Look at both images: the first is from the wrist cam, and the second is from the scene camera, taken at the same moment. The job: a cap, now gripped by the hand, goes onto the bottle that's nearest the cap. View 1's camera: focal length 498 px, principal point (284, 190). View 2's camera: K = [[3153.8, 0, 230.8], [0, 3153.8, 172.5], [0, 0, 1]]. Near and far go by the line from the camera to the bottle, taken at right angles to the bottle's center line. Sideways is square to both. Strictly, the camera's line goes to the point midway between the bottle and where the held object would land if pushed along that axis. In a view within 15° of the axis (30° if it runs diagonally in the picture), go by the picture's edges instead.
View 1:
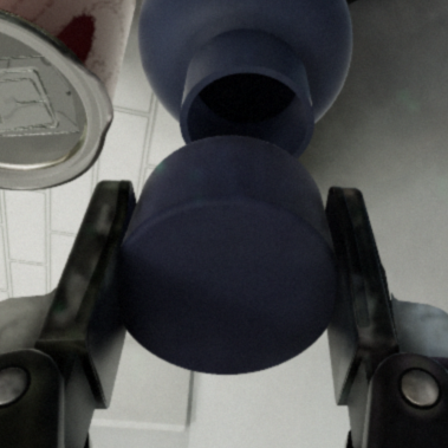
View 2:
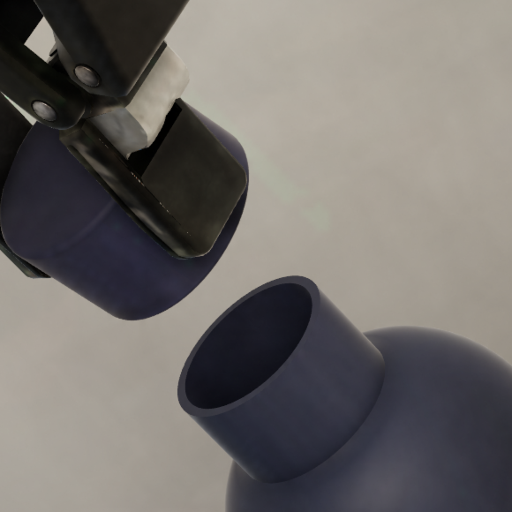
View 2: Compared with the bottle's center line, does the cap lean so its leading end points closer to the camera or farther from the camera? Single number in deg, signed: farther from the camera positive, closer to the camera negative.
8
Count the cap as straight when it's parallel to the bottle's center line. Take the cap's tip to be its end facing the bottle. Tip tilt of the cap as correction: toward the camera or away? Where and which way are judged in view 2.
As correction, the tip should be tilted 8° toward the camera.
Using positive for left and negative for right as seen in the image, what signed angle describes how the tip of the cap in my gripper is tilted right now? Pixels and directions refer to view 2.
-10°
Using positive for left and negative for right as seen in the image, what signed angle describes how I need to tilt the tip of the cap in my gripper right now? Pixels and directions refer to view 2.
10°
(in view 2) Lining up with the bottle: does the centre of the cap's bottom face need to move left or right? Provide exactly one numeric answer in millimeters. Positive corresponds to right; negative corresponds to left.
-5.9
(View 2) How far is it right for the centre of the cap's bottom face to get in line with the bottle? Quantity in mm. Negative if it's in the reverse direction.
-5.9
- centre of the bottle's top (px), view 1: (247, 126)
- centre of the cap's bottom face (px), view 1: (232, 218)
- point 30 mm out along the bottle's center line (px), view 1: (248, 202)
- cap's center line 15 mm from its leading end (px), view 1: (230, 257)
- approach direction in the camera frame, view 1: [-0.06, -0.67, 0.74]
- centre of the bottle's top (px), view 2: (247, 345)
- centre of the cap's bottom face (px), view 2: (173, 226)
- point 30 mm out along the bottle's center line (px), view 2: (152, 247)
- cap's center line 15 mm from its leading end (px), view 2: (119, 189)
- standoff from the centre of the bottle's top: 30.4 mm
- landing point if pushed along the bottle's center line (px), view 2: (270, 325)
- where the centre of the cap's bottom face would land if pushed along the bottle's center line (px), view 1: (234, 140)
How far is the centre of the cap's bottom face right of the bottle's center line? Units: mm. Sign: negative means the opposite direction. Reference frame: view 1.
-3.6
